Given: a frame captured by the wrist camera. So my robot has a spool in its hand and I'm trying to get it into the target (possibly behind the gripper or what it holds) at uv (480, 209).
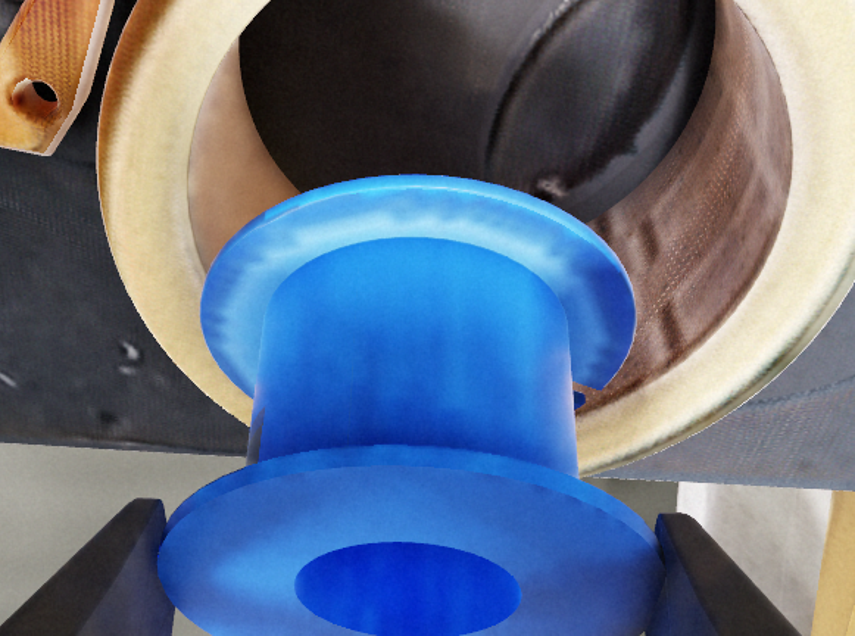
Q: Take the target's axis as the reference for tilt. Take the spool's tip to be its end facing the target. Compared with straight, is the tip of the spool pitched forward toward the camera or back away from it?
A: The tip is pitched forward toward the camera.

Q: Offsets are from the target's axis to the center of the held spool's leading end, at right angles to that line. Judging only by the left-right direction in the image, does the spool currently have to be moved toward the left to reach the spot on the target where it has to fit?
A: No

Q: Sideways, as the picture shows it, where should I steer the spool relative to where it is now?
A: Further right

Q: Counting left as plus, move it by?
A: -8.5 mm
